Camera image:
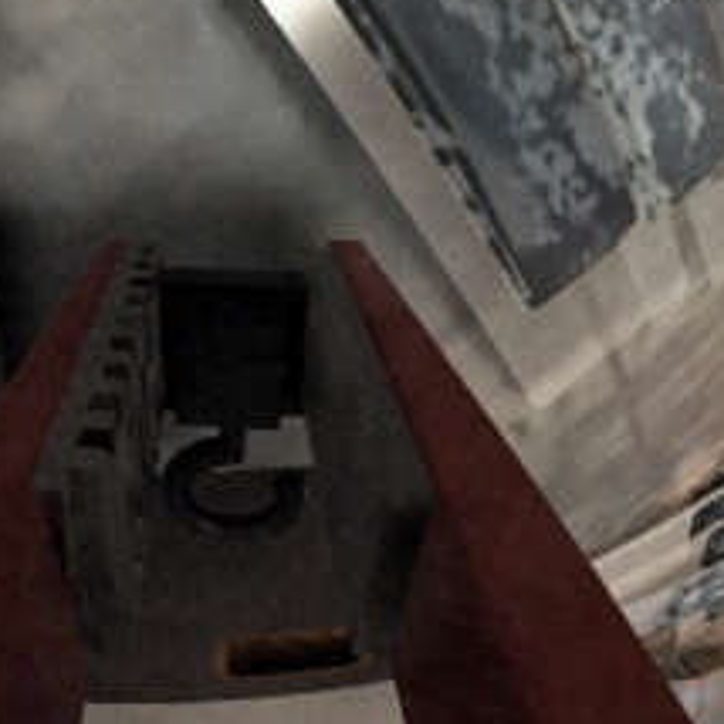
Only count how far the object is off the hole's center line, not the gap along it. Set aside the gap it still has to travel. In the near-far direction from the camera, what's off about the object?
It's too far from the camera.

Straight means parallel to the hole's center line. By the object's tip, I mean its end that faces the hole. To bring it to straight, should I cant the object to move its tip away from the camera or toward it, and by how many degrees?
Tip away from the camera, 2°

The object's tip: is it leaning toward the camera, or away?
toward

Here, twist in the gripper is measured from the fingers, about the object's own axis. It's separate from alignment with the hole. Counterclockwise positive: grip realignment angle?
+6°

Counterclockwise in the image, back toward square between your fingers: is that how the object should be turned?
Yes

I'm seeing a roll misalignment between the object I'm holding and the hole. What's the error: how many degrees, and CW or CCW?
9° CW

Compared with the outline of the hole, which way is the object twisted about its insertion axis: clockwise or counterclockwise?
It's twisted clockwise.

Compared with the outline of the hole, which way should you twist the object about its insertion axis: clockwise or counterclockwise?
Twist it counterclockwise.

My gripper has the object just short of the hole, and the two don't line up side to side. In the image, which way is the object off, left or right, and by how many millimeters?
Left, 9.9 mm

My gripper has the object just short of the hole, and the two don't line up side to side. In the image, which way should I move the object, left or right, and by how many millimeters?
Right, 9.9 mm

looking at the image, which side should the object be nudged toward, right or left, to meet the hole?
right
